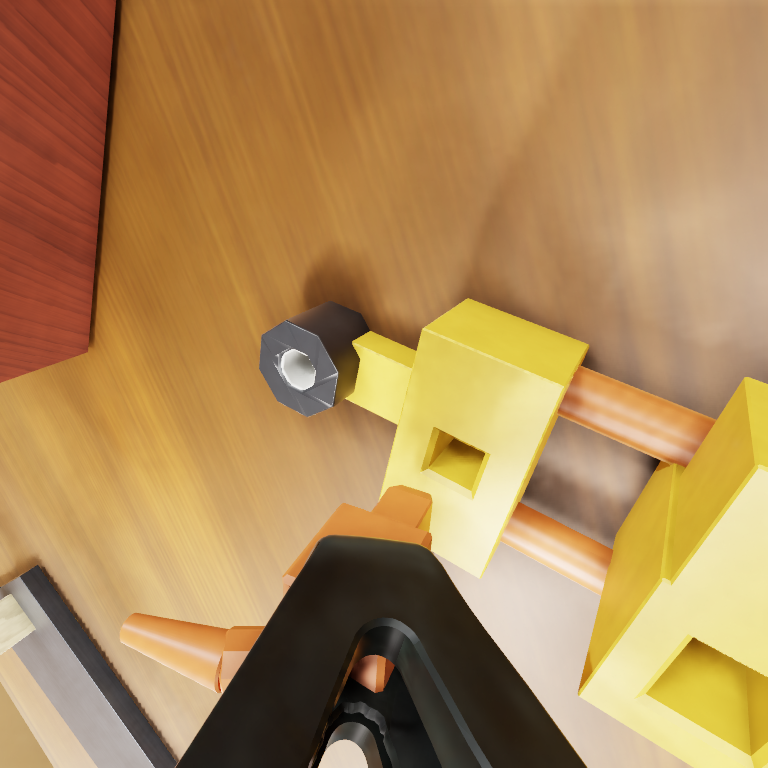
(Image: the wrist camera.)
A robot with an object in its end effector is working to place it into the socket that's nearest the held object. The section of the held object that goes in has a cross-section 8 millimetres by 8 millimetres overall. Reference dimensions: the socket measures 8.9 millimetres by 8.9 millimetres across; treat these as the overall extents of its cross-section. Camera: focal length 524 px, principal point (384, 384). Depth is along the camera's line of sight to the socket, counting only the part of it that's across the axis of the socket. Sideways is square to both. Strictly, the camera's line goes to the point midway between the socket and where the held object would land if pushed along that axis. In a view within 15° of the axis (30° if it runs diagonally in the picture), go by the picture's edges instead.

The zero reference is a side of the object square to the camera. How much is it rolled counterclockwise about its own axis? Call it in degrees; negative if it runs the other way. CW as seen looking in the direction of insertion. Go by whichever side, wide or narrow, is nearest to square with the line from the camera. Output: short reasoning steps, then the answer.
Across its leading end, its midline runs from (397, 495) to (433, 507)
Square to the camera, that would run from (398, 490) to (431, 512)
So it's rolled about 20° counterclockwise
=> 20

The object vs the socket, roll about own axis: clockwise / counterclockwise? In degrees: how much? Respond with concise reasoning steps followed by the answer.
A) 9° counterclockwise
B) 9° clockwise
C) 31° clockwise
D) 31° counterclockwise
Across its leading end, its midline runs from (397, 495) to (433, 507)
Matched to the socket, that would run from (397, 493) to (432, 509)
So it's rolled about 9° counterclockwise
=> A

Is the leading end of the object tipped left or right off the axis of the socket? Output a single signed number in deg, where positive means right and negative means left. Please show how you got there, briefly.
Leading end at (415, 501)
10 mm back along its center line: (392, 538)
If it were straight, that would be at (387, 535)
The difference has a component of 5.6 px right
At about 6.38 px/mm, that's 5.6 / 6.38 = 0.9 mm
Its tail end leans asin(0.9 / 10) = 5° that way, so its leading end points left
=> -5

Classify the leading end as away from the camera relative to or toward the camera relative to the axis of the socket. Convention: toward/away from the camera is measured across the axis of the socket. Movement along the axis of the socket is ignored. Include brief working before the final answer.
Leading end at (415, 501), socket at (453, 463)
Gap along the axis ≈ 6.1 mm
Pushed straight in, it lands at (429, 483)
Its miss has a component of 29.8 px away from the camera
Scale that way ≈ 4.22 px/mm
Offset = 29.8 / 4.22 = 7.1 mm
=> away

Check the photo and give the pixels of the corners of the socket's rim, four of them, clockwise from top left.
(435, 430), (486, 455), (470, 496), (423, 471)

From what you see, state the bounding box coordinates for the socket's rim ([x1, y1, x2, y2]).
[423, 430, 486, 496]

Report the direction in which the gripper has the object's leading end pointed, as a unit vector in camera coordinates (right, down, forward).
[0.41, -0.41, 0.82]

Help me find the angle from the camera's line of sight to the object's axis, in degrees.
43°

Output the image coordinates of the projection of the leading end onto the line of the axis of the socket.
(439, 482)
